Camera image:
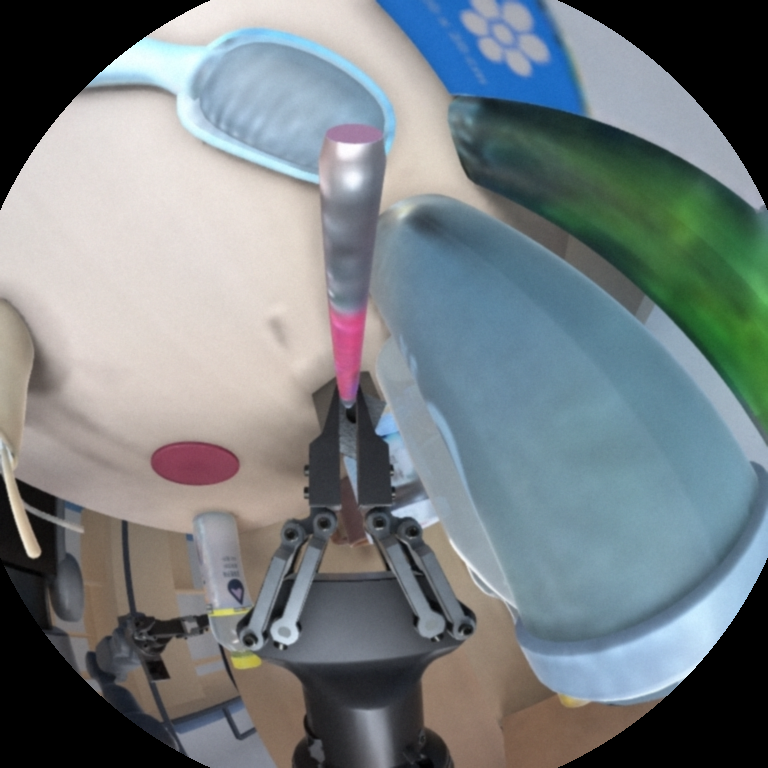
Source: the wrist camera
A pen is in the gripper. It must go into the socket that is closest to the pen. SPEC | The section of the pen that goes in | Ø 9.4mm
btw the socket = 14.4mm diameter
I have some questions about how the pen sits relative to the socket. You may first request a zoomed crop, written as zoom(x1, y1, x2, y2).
zoom(300, 350, 400, 450)
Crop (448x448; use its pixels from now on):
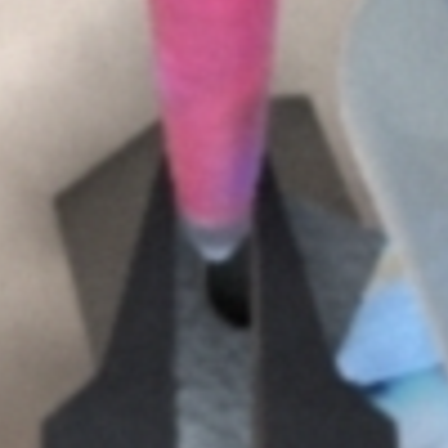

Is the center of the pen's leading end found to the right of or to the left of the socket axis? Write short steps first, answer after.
Leading end at [216, 244], socket at [252, 274]
Gap along the axis ≈ 2.2 mm
Pushed straight in, it lands at [216, 245]
Its miss has a component of 36.2 px to the left
Scale that way ≈ 7.37 px/mm
Offset = 36.2 / 7.37 = 4.9 mm
=> Left

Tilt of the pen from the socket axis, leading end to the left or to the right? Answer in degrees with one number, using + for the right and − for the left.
-1

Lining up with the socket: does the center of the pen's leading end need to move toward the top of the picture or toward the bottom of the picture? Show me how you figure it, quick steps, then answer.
Leading end at [216, 244], socket at [252, 274]
Gap along the axis ≈ 2.2 mm
Pushed straight in, it lands at [216, 245]
Its miss has a component of 28.6 px toward the top of the picture
Scale that way ≈ 7.36 px/mm
Offset = 28.6 / 7.36 = 3.9 mm
=> Down

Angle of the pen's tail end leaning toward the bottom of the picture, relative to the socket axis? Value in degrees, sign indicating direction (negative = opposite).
-9

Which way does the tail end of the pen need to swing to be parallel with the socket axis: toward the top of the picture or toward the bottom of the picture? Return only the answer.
Down

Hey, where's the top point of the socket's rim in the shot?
[253, 221]

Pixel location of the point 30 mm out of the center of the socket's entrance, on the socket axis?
[254, 262]

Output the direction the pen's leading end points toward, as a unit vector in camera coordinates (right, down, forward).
[-0.11, 0.30, 0.95]

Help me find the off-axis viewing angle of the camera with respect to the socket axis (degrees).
3 degrees

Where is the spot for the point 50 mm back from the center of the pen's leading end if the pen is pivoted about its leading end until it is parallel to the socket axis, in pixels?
[205, 209]

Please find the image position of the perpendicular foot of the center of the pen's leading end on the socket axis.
[252, 274]

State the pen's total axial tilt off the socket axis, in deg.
10 degrees
